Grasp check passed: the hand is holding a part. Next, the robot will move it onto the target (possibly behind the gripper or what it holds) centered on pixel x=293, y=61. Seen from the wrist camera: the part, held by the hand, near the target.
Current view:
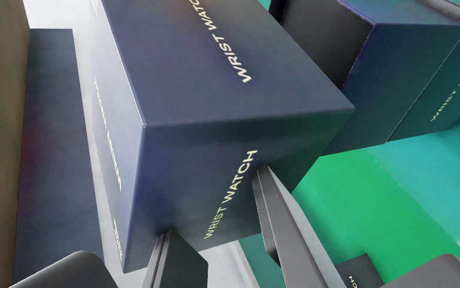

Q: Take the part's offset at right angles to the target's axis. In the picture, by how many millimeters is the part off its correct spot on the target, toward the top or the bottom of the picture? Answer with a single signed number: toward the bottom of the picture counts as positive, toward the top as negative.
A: +27.9 mm
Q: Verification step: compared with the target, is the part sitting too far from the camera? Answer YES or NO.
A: NO
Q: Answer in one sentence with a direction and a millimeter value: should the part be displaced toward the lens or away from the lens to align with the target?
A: It should be displaced 20.2 mm away from the lens.
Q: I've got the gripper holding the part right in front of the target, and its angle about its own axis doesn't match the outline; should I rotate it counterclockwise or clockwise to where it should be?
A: Rotate it 5.0° counterclockwise.
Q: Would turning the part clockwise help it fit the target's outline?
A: No.
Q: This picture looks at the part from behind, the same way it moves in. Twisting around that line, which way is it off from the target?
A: Clockwise.
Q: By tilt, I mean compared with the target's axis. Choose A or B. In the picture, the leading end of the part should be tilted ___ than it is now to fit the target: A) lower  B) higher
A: B
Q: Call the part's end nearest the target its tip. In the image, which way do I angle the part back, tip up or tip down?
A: Tip up
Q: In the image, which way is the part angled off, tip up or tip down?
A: Tip down
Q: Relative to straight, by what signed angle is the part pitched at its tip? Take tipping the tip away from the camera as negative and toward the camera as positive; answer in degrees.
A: -4.3°
